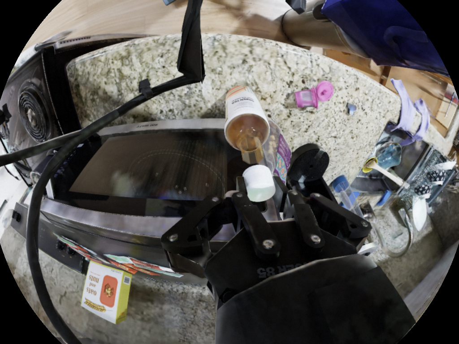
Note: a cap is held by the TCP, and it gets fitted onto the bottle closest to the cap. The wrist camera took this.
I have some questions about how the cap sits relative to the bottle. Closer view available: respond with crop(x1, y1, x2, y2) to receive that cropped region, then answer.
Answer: crop(220, 130, 320, 230)
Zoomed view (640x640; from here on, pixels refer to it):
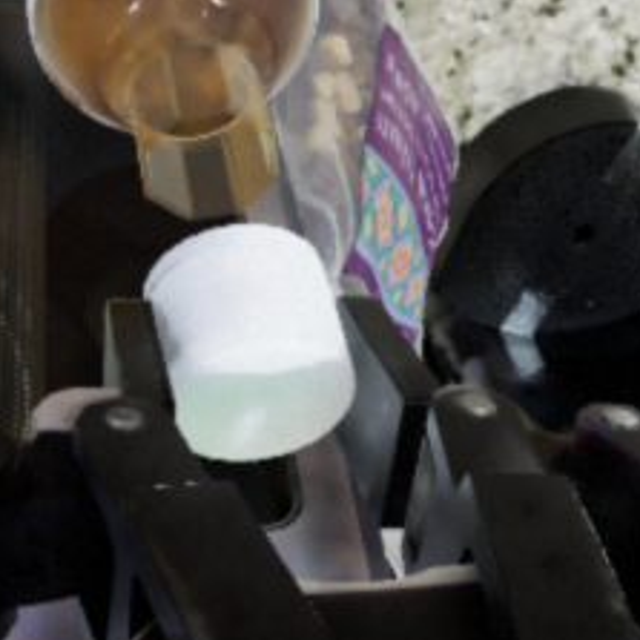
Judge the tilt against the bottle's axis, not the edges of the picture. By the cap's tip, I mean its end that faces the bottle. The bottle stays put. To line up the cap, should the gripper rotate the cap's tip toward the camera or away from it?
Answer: Rotate the tip 3° away from the camera.
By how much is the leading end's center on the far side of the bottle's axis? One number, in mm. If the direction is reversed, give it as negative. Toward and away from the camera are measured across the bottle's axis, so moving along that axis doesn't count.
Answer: 8.4
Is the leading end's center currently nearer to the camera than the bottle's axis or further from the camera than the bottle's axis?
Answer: Further
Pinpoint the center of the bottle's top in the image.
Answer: x=209, y=166
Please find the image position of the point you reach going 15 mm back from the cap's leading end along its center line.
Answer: x=244, y=361
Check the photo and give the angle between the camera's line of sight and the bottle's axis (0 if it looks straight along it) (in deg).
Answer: 38
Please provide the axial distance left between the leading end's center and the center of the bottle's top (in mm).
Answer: 22.8
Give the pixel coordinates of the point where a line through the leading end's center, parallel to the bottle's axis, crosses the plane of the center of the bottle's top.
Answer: x=216, y=201
